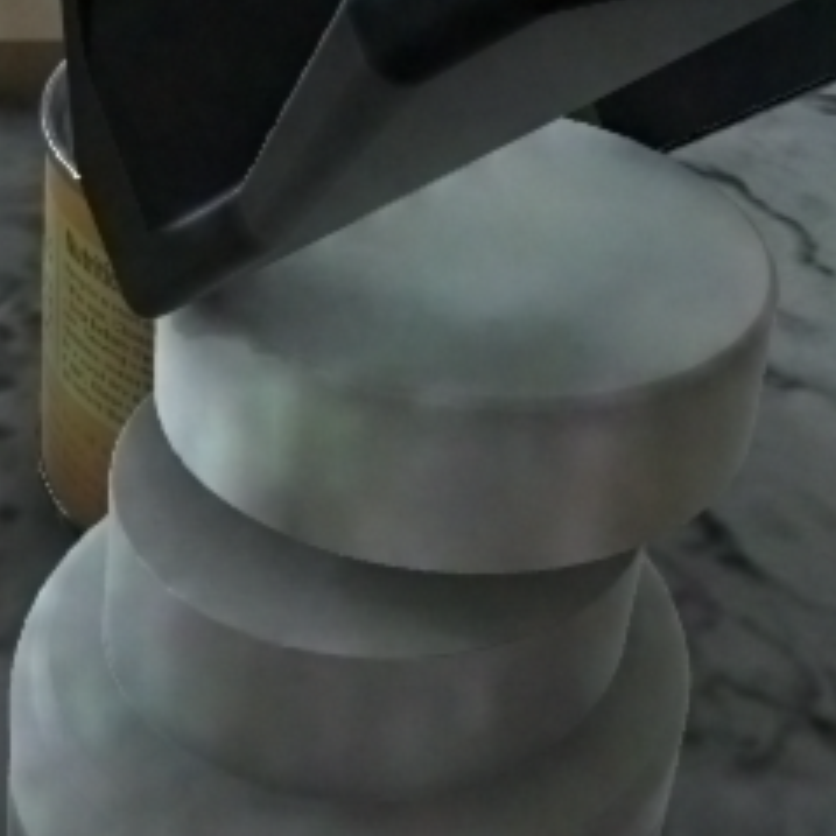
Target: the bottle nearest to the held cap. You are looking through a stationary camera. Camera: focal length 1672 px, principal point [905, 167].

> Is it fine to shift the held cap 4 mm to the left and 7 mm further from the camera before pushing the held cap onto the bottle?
Not yet. That move goes the wrong way. Move the held cap 4 mm to the left and 7 mm nearer to the camera. Then guide it straight on.
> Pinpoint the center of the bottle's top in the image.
[396, 464]
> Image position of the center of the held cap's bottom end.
[467, 387]
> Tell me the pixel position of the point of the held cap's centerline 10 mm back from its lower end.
[482, 282]
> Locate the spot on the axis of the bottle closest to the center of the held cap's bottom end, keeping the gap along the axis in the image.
[400, 436]
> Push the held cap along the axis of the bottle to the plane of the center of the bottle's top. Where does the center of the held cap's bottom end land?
[463, 414]
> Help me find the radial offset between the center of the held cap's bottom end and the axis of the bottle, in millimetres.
8
